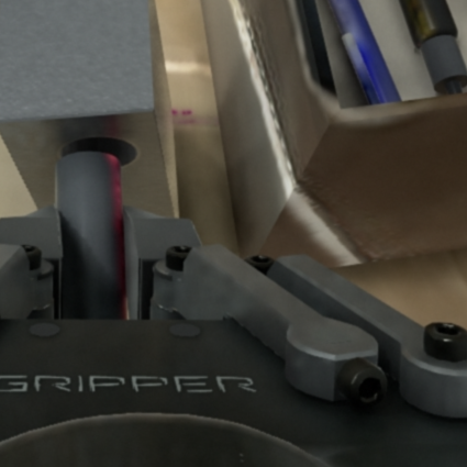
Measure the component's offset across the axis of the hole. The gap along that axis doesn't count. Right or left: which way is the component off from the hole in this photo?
It's off to the left.
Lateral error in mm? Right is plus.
-2.5 mm
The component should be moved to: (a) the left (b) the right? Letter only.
b
